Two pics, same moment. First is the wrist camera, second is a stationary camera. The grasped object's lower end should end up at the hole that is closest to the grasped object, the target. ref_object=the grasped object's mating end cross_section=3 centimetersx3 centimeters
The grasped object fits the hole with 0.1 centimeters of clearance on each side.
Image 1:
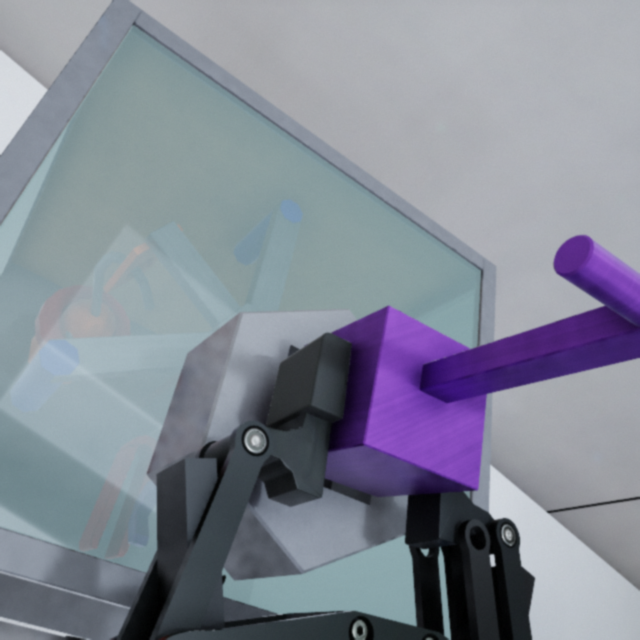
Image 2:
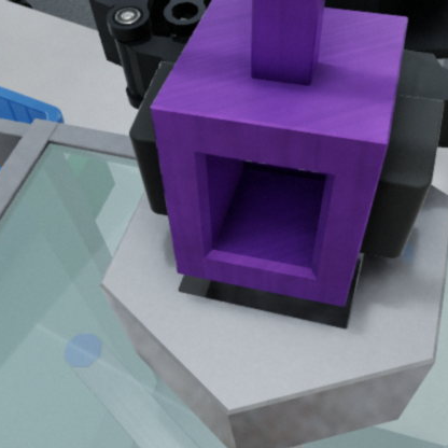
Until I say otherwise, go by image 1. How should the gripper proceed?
Swing the grasped object's back end 4.3° toward the top of the picture and 5.1° further from the camera, pivoting on its leading end. Move the grasped object 0.8 mm nearer to the camera. Then guide it straight in.
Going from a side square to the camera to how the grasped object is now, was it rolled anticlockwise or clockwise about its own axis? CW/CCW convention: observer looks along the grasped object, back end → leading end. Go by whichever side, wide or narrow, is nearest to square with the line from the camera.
clockwise
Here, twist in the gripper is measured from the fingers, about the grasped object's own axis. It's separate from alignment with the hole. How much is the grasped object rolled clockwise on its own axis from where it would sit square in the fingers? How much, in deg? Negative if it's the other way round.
-0.1
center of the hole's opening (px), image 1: (329, 423)
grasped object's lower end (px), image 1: (340, 420)
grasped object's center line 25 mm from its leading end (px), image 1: (405, 404)
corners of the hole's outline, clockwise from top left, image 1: (290, 344), (384, 392), (370, 505), (263, 462)
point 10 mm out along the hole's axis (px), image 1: (353, 414)
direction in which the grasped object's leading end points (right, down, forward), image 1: [-0.54, 0.28, 0.80]
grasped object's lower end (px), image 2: (276, 229)
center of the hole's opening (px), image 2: (281, 240)
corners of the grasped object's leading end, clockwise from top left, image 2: (221, 165), (366, 189), (344, 308), (176, 274)
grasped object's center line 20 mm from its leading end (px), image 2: (283, 141)
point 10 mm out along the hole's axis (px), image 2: (281, 206)
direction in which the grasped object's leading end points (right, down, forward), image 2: [0.01, 0.57, 0.82]
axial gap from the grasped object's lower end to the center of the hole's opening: 3.6 mm
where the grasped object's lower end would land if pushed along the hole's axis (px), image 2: (276, 240)
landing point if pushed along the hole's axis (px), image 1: (332, 424)
